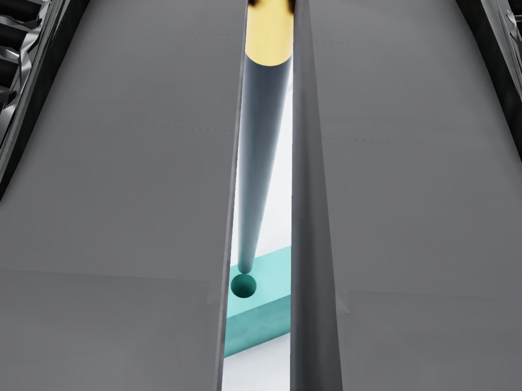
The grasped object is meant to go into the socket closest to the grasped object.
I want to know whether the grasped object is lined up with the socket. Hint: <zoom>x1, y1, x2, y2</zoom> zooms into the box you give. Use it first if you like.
<zoom>200, 200, 300, 300</zoom>
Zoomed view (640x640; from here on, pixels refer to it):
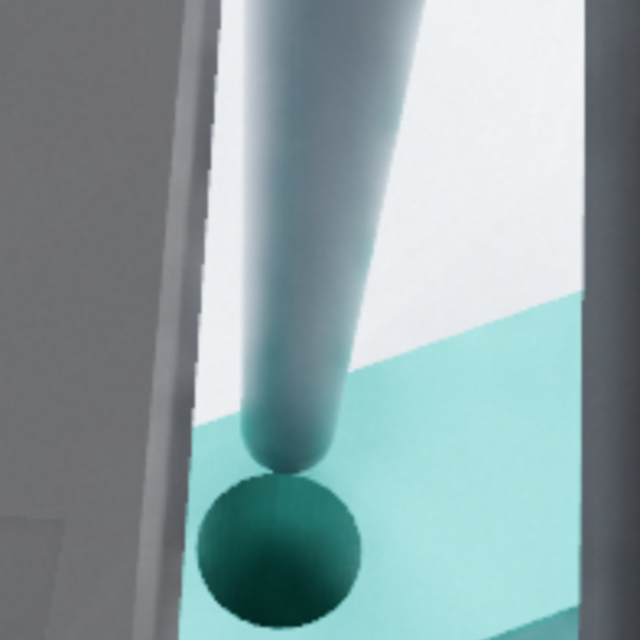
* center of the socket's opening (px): [279, 550]
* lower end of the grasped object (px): [286, 441]
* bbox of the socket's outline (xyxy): [196, 473, 361, 628]
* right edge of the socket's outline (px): [361, 559]
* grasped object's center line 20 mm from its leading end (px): [301, 302]
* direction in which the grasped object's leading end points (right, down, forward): [-0.06, 0.41, 0.91]
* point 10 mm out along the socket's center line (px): [288, 467]
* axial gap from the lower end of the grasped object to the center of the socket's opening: 3.0 mm
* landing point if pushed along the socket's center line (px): [284, 466]
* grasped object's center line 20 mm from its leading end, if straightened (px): [306, 258]
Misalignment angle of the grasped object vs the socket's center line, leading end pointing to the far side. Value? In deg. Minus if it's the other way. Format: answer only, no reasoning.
6
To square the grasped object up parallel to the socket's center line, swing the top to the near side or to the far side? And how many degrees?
6° to the far side
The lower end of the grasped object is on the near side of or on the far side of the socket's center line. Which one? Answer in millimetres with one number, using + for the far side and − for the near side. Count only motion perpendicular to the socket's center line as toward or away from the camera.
4.4
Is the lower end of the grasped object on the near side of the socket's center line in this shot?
no
